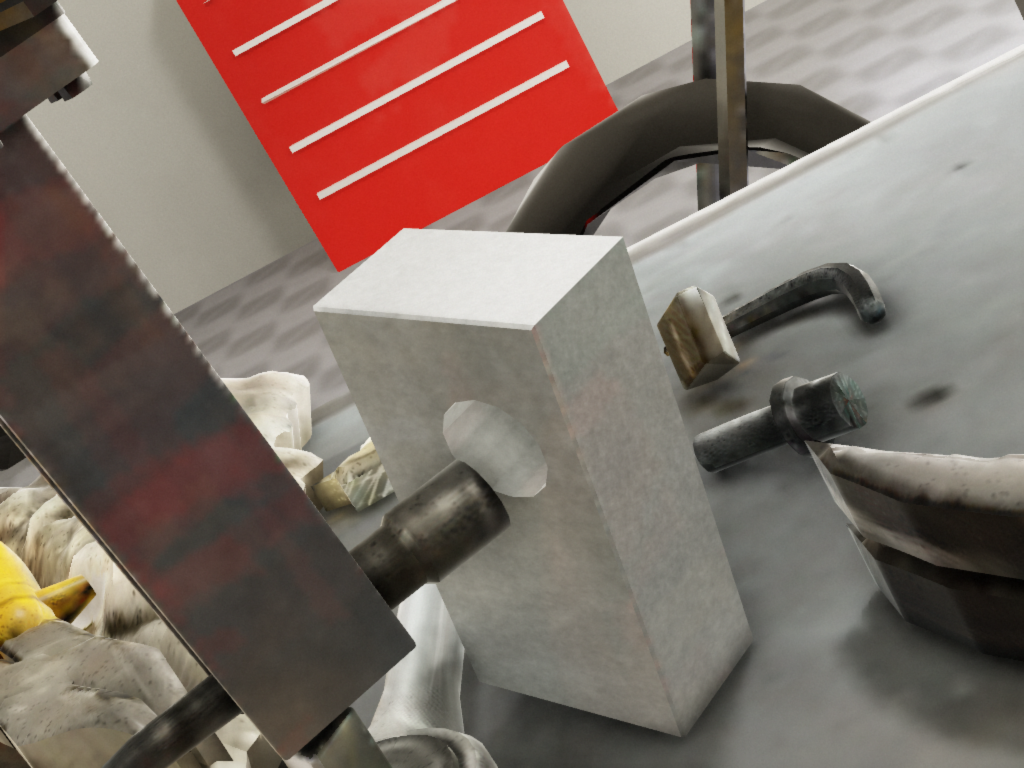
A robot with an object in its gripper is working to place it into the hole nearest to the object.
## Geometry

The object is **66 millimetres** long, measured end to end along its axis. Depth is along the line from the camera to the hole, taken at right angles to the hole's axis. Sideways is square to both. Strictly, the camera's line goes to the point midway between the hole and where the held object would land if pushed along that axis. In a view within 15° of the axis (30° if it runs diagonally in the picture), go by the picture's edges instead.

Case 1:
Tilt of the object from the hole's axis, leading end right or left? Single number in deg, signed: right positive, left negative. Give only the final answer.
9
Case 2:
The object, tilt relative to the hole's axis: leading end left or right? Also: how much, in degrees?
Right, 9°
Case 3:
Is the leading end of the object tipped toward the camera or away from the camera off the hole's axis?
Toward
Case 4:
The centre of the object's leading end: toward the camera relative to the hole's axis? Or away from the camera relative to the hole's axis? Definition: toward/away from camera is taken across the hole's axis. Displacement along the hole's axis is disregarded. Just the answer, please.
Away
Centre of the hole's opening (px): (494, 449)
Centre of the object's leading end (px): (481, 494)
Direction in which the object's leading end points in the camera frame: [0.76, -0.57, 0.32]
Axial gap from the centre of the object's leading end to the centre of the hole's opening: 5.1 mm
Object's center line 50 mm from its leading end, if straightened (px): (260, 732)
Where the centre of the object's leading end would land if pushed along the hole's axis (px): (501, 472)
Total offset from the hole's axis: 4.5 mm
